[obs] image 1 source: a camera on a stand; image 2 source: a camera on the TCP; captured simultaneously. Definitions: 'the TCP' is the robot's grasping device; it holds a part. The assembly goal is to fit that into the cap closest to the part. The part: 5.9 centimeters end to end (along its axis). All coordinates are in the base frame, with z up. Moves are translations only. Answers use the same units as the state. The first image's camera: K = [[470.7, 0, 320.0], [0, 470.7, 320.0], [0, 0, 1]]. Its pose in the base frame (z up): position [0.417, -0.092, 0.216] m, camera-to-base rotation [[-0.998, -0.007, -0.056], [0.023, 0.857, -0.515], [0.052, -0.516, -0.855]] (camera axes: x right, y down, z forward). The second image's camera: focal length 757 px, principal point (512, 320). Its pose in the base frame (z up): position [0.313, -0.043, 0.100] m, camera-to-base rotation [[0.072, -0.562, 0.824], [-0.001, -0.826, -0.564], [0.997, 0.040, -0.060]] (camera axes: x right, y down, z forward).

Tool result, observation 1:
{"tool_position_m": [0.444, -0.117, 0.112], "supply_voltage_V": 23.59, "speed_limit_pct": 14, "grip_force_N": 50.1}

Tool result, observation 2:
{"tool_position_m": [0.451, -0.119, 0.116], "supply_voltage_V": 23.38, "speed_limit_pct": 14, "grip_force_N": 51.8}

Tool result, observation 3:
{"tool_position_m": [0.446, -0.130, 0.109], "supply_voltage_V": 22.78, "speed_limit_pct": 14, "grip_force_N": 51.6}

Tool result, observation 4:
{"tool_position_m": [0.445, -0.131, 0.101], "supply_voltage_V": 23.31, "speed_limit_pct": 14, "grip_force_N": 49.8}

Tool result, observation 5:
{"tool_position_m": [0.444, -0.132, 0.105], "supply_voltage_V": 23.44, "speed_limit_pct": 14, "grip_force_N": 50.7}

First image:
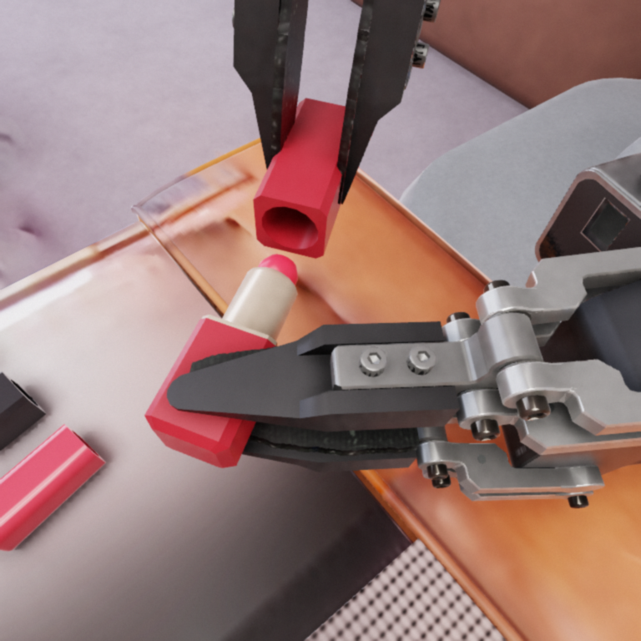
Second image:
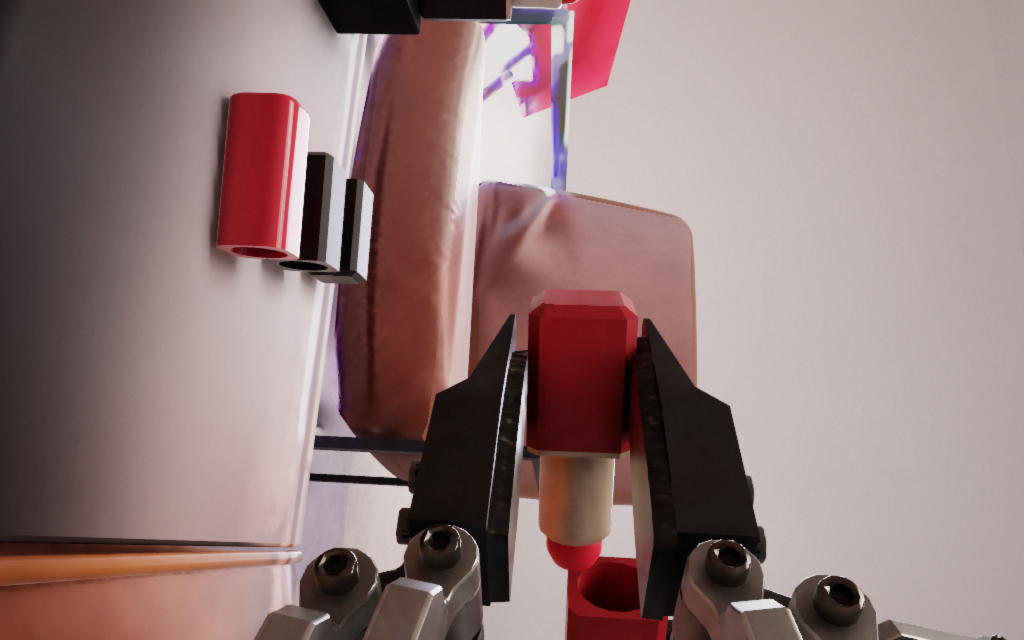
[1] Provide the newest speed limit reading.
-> 14%
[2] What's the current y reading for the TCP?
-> -0.132
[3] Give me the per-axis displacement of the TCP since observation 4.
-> [-0.001, -0.001, 0.004]
